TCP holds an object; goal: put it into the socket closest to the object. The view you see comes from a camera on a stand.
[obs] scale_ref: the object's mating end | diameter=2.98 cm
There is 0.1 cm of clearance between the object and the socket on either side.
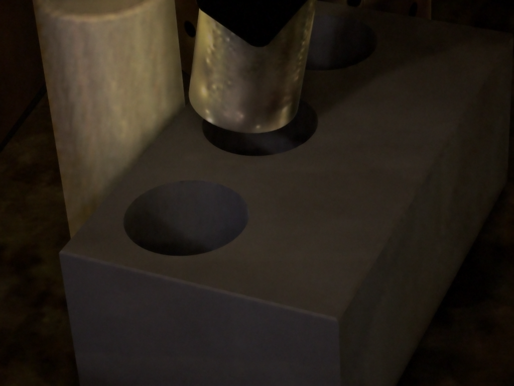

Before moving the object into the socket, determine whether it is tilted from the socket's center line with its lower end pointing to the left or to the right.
Left
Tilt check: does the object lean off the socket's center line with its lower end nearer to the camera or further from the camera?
Further
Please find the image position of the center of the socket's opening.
(260,122)
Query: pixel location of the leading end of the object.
(243,101)
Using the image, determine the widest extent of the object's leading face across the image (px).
109
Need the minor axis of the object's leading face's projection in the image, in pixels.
62
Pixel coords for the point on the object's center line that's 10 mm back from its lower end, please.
(247,71)
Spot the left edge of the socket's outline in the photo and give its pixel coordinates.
(201,126)
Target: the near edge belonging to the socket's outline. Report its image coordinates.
(262,155)
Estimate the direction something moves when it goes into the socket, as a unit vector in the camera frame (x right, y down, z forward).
[0.05, 0.81, 0.58]
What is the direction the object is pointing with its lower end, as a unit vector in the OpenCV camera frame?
[-0.13, 0.78, 0.61]
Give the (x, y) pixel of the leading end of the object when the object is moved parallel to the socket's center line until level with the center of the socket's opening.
(244,123)
